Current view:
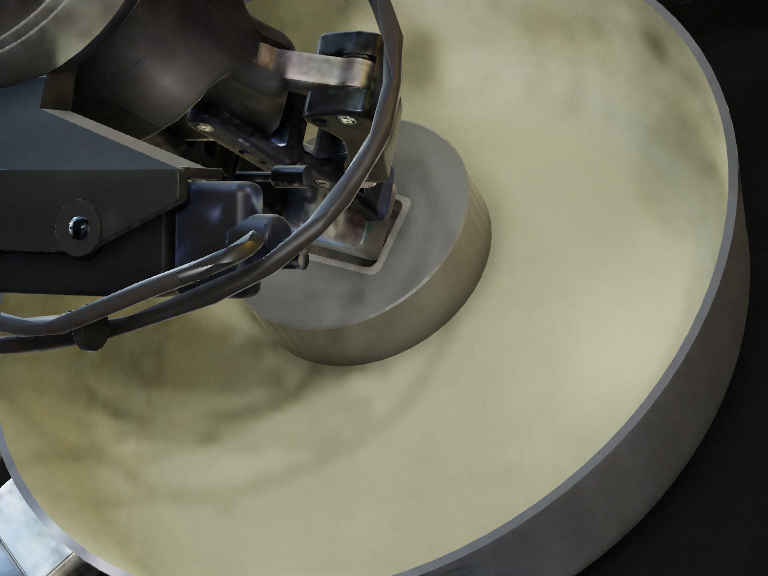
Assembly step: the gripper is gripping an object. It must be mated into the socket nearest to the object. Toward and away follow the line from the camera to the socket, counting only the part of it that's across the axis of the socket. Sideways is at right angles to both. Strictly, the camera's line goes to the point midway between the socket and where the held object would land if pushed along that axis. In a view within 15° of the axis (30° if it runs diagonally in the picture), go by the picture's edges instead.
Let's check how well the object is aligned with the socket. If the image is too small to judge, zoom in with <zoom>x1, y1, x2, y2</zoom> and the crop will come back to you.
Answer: <zoom>280, 120, 460, 300</zoom>
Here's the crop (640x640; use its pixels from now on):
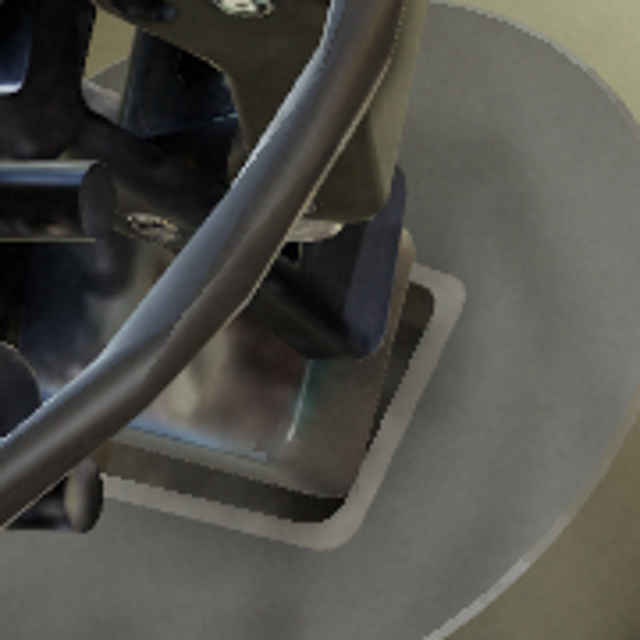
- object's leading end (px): (230, 307)
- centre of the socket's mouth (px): (235, 353)
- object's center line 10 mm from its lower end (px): (187, 279)
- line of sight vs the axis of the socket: 44°
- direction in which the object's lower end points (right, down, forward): [0.42, 0.25, 0.87]
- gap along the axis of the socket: 8 mm
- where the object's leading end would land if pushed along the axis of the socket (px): (259, 352)
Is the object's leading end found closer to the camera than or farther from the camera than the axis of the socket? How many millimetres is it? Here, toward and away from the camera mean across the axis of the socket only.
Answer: 2 mm closer
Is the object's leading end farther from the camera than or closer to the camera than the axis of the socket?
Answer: closer
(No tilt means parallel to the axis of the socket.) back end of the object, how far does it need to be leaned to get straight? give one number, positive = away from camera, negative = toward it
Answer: +15°
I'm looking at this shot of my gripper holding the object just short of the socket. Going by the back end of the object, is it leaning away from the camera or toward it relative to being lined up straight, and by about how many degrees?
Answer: Toward the camera, 15°
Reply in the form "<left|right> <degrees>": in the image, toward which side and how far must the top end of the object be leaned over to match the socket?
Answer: right 12
